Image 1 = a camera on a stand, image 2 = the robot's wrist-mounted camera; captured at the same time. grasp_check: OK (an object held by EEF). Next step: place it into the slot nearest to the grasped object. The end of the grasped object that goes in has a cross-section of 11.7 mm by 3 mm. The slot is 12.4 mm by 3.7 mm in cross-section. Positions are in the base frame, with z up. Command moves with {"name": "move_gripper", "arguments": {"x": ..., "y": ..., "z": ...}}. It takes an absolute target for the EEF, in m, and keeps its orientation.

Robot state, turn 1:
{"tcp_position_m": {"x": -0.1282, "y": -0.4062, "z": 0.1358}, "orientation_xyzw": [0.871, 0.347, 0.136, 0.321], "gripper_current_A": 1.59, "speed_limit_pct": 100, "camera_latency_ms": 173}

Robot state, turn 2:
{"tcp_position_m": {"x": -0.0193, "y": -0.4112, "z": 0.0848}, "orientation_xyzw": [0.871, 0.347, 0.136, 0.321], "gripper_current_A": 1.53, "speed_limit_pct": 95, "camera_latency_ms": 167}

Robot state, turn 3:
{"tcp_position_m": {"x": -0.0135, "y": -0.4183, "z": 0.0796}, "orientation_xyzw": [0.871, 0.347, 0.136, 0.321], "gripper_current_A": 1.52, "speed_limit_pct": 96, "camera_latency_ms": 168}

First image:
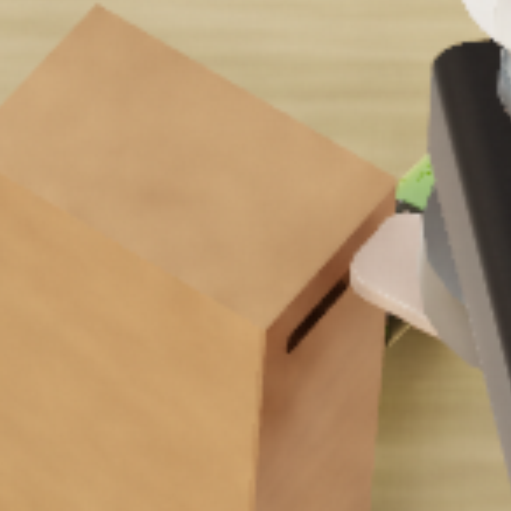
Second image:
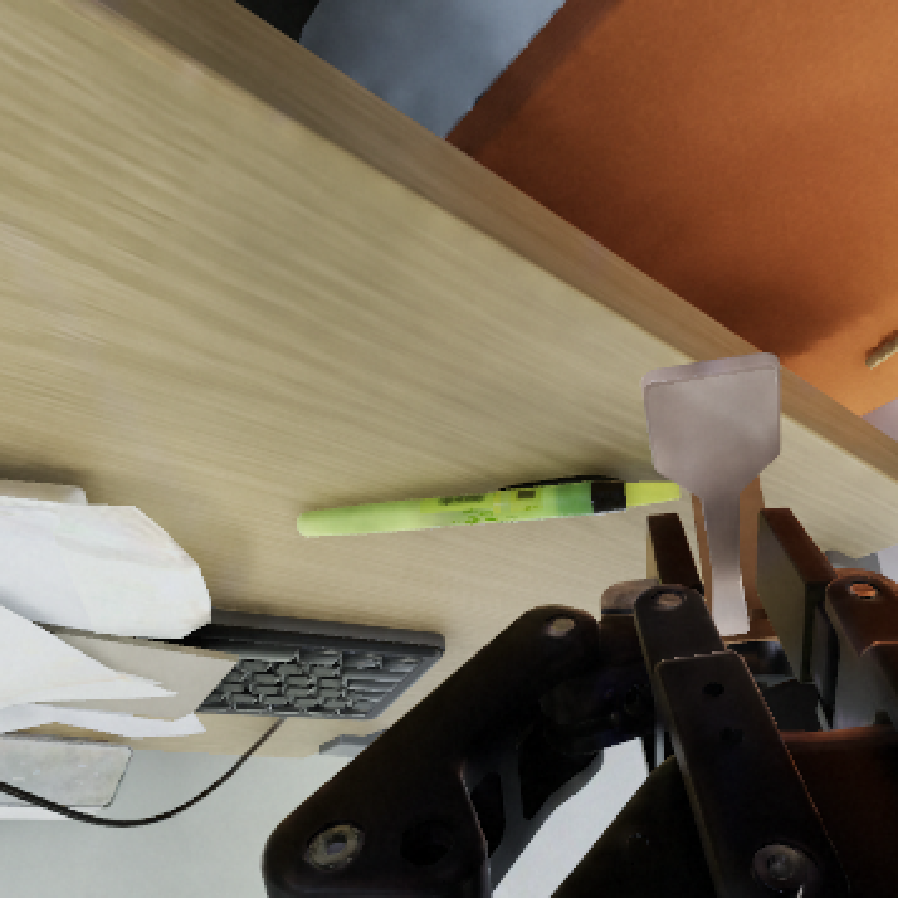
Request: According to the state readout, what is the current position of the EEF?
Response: {"x": -0.0135, "y": -0.4183, "z": 0.0796}
